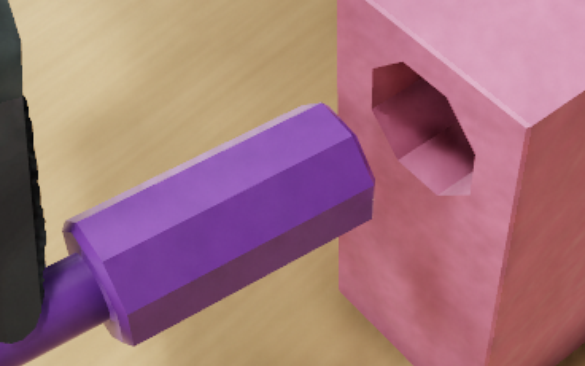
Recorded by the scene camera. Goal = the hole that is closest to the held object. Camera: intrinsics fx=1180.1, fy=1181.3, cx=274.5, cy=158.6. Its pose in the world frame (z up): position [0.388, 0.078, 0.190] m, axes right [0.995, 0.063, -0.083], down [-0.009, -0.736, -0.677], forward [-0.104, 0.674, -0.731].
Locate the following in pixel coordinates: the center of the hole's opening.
(420, 130)
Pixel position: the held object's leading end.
(341, 158)
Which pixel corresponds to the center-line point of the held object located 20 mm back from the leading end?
(222, 219)
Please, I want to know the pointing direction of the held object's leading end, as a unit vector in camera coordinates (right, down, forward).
[0.84, -0.42, 0.33]
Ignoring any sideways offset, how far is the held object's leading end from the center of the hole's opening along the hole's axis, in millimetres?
12.3 mm
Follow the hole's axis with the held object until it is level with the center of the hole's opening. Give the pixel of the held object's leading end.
(406, 117)
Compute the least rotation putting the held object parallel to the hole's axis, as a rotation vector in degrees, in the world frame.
[1, -1, 5]
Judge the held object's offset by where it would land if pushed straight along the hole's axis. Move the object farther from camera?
No
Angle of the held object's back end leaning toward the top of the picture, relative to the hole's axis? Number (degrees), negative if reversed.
5.0
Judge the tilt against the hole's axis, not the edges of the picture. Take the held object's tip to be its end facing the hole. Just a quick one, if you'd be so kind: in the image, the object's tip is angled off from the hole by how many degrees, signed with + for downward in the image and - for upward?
+5.0°
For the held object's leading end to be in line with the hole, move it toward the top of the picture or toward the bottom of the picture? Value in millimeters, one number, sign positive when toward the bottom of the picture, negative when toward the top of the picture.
2.8
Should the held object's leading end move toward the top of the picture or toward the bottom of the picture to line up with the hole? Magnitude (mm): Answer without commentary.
2.8 mm down
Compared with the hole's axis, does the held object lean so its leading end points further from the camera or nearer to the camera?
Nearer
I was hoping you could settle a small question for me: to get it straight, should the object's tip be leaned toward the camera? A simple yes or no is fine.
No
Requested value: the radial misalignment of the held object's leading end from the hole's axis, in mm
3.1
